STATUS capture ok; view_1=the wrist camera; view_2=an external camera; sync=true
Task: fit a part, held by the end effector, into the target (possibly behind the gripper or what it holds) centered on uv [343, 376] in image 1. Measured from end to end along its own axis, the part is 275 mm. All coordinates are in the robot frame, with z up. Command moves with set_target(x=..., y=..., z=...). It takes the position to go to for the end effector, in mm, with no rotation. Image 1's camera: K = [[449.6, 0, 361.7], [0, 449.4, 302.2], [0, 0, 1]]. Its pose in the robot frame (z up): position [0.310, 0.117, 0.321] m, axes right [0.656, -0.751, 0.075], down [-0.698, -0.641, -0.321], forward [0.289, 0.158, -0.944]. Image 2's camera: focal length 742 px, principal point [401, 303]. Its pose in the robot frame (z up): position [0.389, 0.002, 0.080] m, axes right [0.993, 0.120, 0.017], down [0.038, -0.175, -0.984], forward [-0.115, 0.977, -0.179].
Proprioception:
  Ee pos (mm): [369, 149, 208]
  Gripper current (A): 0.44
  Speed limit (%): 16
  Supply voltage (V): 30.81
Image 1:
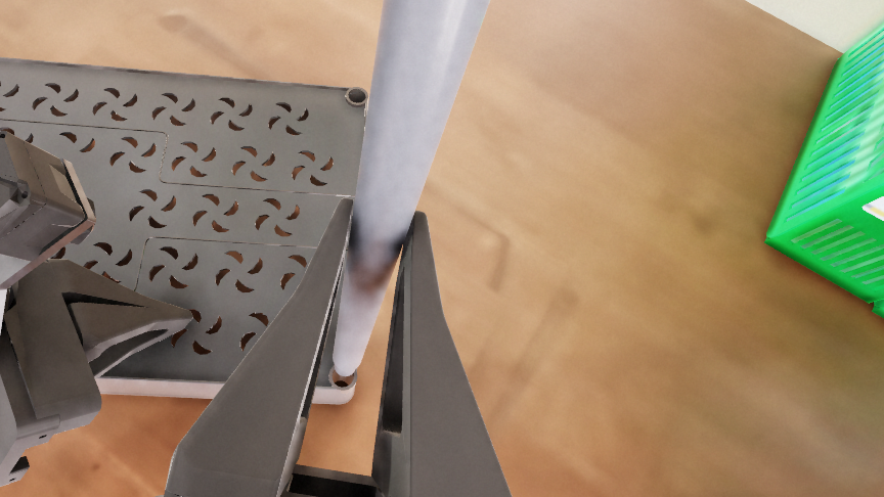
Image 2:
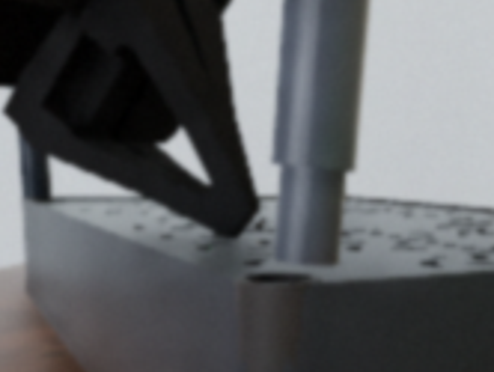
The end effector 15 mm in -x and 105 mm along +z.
set_target(x=354, y=149, z=313)

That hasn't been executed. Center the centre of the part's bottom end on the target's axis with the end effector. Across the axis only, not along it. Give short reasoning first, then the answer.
Now at [369, 149, 208]
Move by [-5, -3, 0]
x: 369 - 5 = 364
y: 149 - 3 = 146
z: 208 + 0 = 208
Answer: set_target(x=364, y=146, z=208)

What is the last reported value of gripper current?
0.44 A
